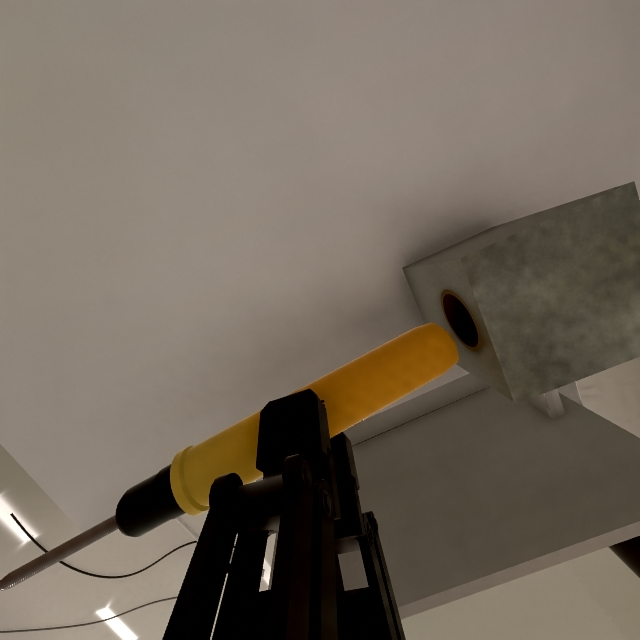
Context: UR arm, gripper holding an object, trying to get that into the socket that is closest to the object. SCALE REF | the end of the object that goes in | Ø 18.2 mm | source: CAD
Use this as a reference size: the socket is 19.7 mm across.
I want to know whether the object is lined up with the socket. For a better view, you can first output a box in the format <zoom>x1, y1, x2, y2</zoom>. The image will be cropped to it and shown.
<zoom>290, 220, 530, 460</zoom>
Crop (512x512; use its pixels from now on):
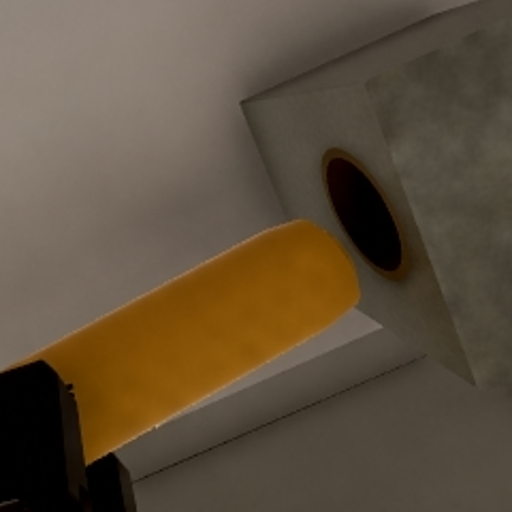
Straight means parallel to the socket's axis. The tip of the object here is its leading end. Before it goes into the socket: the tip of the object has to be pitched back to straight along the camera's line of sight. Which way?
Toward the lens
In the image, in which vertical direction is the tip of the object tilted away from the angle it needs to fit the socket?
Up
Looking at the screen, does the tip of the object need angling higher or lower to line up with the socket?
Lower
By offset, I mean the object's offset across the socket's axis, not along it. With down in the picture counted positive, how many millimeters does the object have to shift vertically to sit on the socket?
-4.5 mm
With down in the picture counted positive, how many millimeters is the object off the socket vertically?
4.5 mm
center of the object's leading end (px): (334, 256)
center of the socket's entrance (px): (361, 214)
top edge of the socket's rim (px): (330, 159)
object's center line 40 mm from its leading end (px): (119, 374)
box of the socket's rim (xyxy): [326, 158, 401, 271]
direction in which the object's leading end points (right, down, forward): [0.88, -0.47, 0.04]
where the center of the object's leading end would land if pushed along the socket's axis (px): (369, 241)
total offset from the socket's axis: 5.1 mm
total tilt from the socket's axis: 8.8 deg
